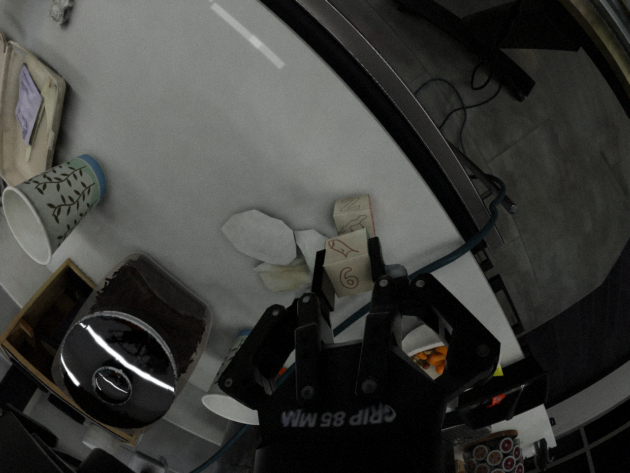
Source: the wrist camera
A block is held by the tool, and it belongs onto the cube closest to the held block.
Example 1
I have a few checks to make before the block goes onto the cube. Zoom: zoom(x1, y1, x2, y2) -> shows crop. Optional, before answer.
zoom(300, 190, 410, 300)
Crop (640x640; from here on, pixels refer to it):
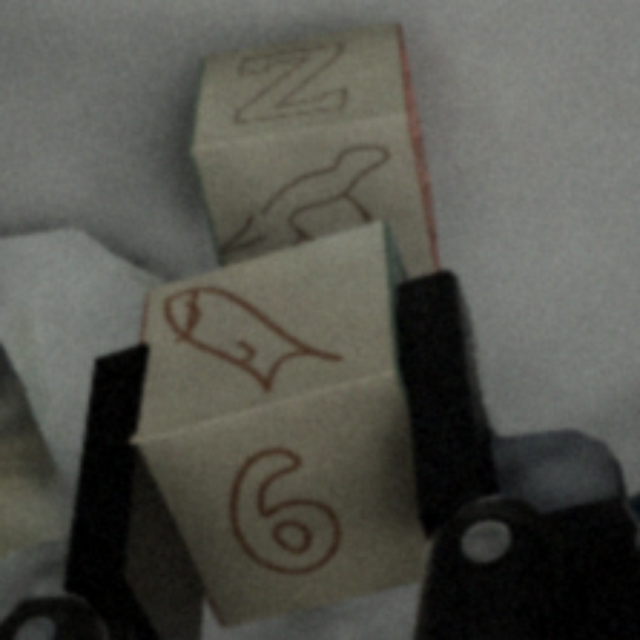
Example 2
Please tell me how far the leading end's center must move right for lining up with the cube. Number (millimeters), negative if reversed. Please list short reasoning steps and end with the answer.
Leading end at (305, 349), cube at (319, 224)
Gap along the axis ≈ 31.4 mm
Pushed straight on, it lands at (307, 214)
Its miss has a component of 11.5 px left
Scale that way ≈ 7.2 px/mm
Offset = 11.5 / 7.2 = 1.6 mm
Answer: 1.6
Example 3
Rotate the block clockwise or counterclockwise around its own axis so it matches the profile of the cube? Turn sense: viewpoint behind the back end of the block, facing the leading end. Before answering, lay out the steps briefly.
Across its leading end, its midline runs from (190, 381) to (424, 315)
Matched to the cube, that would run from (185, 367) to (428, 330)
So it's rolled about 9° counterclockwise
Answer: clockwise
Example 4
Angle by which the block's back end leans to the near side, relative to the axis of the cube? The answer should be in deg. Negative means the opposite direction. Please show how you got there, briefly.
If it were straight, the block would be seen about 36° from end-on
It's seen about 36° from end-on
Its back end leans 36 - 36 = 0°
Answer: 0
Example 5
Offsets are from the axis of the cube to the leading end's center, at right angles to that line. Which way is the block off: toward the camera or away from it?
Toward the camera, 1.6 mm.
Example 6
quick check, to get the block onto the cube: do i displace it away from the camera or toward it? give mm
away from the camera, 1.6 mm
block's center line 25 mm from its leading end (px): (305, 482)
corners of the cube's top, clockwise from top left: (187, 150), (411, 112), (444, 294), (234, 326)
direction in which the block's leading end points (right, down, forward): [0.11, -0.55, 0.83]
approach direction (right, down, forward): [0.12, -0.55, 0.82]
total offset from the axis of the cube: 2.2 mm
